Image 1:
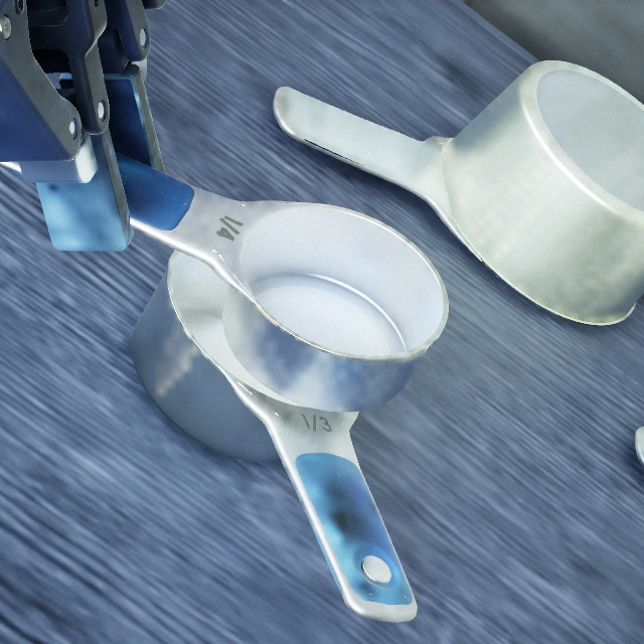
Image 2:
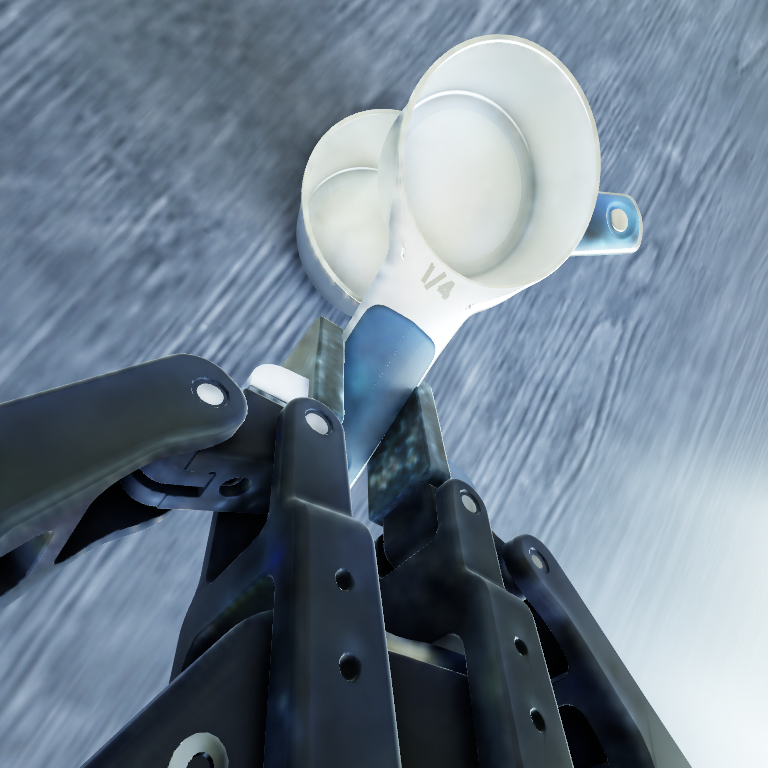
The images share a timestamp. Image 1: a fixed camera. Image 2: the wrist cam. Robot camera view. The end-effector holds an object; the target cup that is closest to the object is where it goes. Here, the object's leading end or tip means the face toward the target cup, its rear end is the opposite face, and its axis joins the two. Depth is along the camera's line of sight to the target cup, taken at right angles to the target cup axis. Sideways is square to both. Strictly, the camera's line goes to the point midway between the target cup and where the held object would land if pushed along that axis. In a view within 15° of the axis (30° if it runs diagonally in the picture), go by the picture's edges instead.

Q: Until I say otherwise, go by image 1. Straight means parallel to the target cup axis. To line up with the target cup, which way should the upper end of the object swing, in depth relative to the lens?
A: Away from the lens
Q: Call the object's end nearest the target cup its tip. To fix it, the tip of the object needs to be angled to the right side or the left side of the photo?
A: It needs to be angled to the left side.
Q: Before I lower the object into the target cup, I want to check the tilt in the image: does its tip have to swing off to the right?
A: No
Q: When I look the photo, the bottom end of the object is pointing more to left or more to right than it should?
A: right
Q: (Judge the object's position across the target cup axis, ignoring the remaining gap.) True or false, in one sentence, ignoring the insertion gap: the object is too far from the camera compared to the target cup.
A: False, it is not too far from the camera.
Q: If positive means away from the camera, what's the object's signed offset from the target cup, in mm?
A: -7 mm
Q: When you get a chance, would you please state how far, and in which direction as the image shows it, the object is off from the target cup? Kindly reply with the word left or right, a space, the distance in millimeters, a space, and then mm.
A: right 14 mm
